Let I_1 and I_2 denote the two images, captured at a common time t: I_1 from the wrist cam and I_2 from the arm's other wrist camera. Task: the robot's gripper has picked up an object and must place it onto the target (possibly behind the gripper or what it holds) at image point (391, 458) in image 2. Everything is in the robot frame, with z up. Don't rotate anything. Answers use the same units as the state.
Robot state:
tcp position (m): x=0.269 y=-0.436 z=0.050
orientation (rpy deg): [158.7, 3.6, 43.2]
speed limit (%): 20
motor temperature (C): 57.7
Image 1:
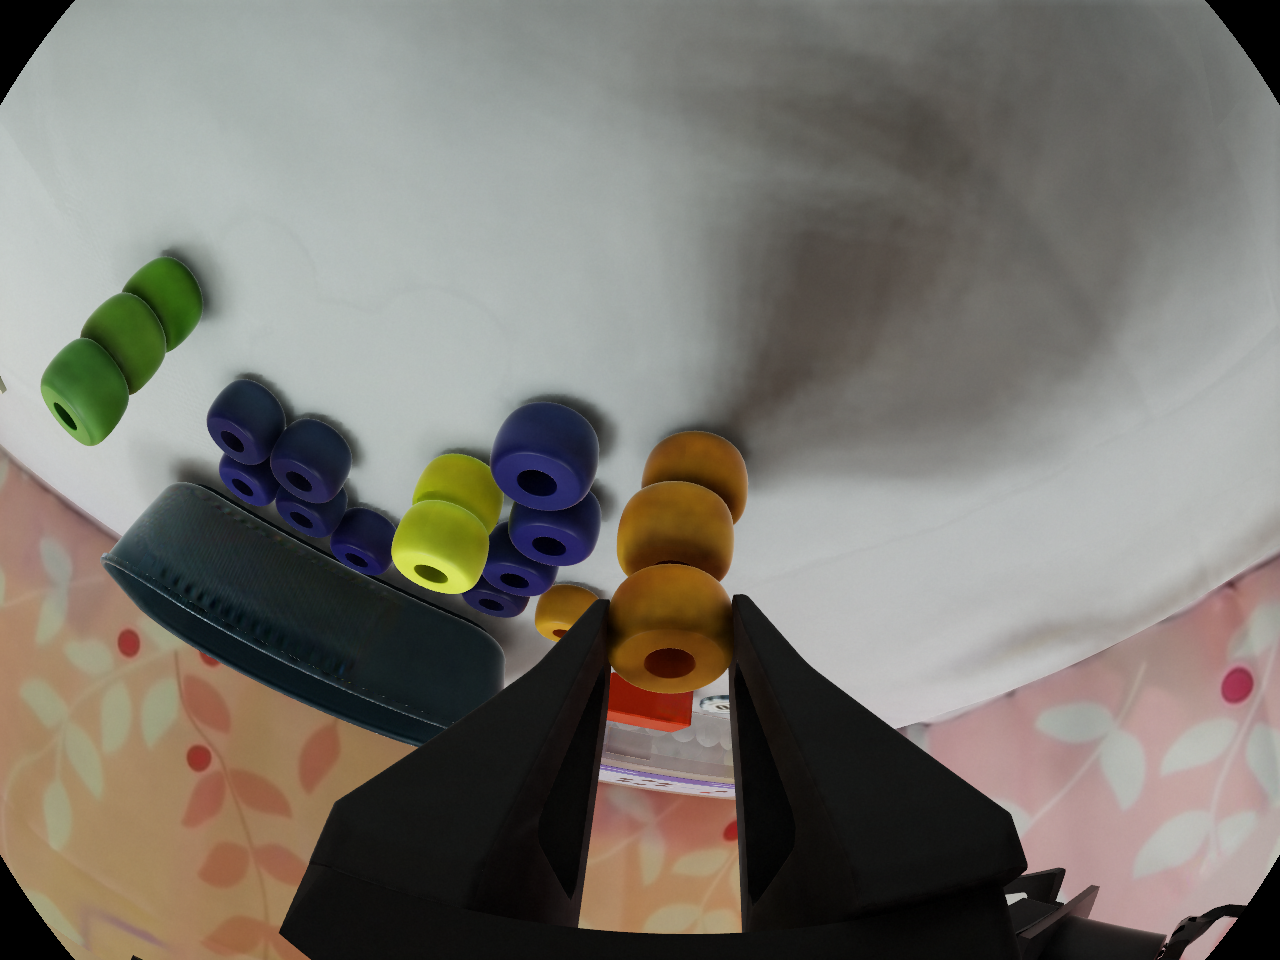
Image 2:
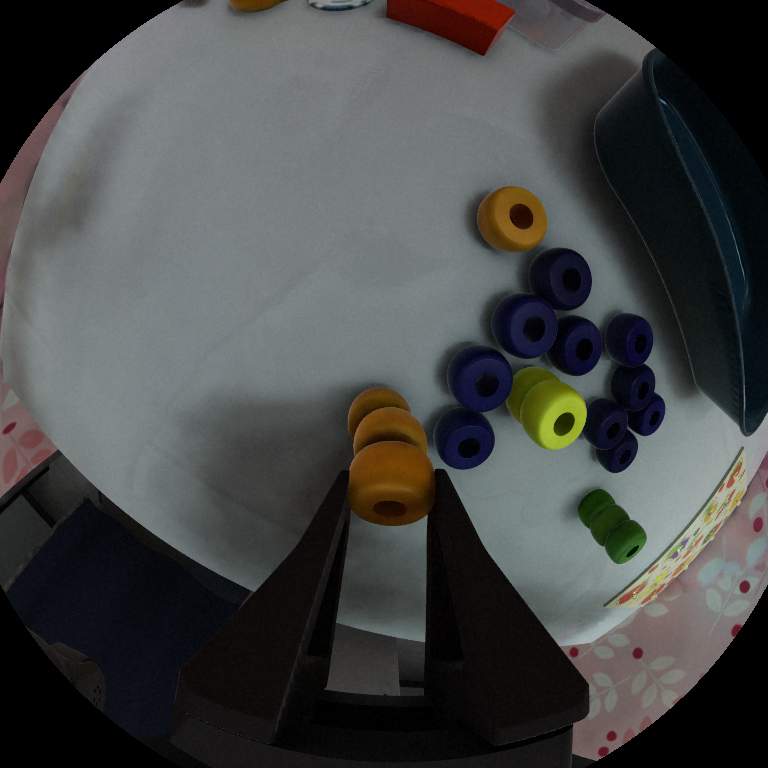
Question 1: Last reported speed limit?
20%
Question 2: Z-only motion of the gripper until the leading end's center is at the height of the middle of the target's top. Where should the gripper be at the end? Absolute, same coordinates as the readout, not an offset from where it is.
x=0.269 y=-0.436 z=0.044
